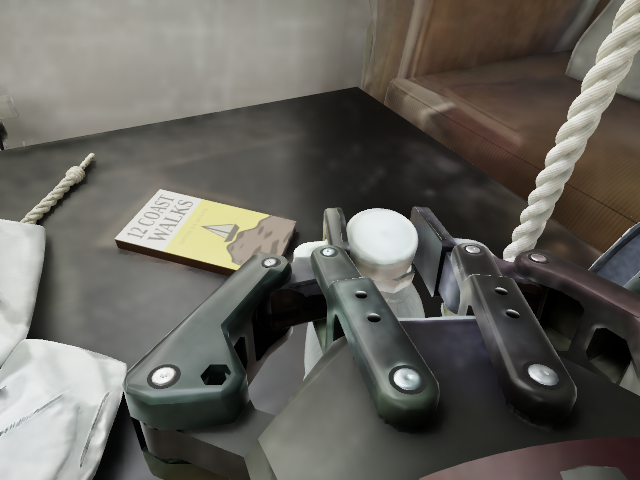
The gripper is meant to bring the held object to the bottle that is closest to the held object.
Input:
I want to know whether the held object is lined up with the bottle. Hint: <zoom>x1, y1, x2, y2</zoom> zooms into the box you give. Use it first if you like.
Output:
<zoom>300, 180, 450, 330</zoom>
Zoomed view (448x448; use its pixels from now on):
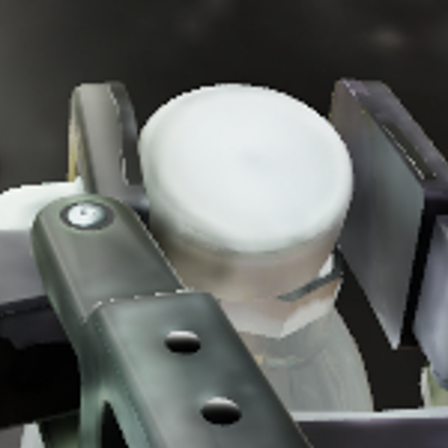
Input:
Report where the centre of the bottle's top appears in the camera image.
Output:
(264,236)
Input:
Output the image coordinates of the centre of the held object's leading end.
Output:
(232,213)
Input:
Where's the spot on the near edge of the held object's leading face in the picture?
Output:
(207,297)
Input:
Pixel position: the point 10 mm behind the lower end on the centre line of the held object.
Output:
(242,169)
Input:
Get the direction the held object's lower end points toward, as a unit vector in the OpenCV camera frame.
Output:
[-0.01, 0.62, 0.79]
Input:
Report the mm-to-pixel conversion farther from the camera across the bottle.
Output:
4.9
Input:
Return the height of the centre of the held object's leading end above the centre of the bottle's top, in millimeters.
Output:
4.6 mm
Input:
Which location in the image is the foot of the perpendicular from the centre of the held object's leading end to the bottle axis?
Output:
(271,214)
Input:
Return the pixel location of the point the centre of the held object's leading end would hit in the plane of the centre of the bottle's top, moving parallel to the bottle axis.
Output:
(226,235)
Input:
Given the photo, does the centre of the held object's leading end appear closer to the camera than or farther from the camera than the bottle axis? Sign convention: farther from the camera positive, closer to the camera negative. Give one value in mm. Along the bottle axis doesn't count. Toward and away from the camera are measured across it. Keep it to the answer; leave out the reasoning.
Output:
-2.1
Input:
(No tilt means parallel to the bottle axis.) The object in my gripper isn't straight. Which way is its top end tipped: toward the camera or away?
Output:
Toward the camera.
